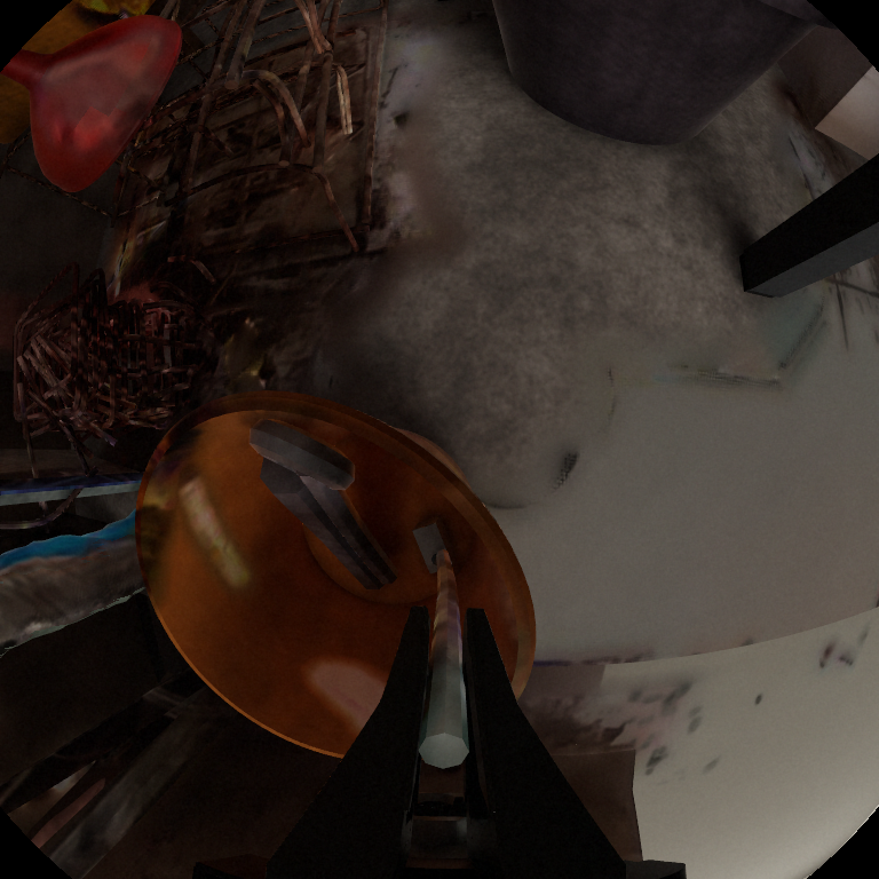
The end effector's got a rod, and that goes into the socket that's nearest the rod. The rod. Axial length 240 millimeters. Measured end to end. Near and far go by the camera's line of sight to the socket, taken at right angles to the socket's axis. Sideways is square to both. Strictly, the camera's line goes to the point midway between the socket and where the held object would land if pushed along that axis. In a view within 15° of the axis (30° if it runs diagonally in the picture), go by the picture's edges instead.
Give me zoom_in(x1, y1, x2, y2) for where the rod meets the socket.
zoom_in(400, 500, 520, 620)
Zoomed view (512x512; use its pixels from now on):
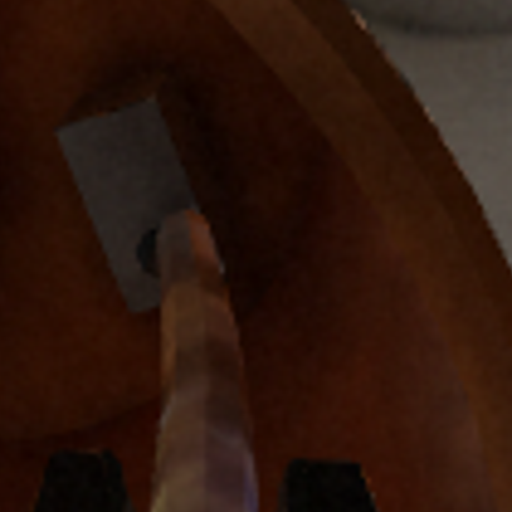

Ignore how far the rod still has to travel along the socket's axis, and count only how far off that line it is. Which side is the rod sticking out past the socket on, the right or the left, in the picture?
right

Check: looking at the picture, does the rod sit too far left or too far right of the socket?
Too far right

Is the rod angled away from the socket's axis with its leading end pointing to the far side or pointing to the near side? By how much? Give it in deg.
Far side, 11°

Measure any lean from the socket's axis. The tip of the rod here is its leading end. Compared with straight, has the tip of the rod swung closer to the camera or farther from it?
farther

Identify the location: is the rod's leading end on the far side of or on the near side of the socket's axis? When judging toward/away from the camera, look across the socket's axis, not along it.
Near side

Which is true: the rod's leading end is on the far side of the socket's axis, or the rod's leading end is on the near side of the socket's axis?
Near side

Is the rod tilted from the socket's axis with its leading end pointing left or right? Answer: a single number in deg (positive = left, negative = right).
4

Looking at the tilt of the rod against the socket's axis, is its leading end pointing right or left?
Left
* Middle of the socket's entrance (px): (165, 253)
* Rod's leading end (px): (184, 236)
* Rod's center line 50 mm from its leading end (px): (185, 292)
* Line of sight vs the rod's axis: 10°

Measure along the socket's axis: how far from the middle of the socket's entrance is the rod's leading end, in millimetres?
Hard to tell at this size: roughly 0 to 8 mm. A closer look would help.
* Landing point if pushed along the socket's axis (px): (187, 229)
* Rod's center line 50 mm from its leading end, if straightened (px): (143, 340)
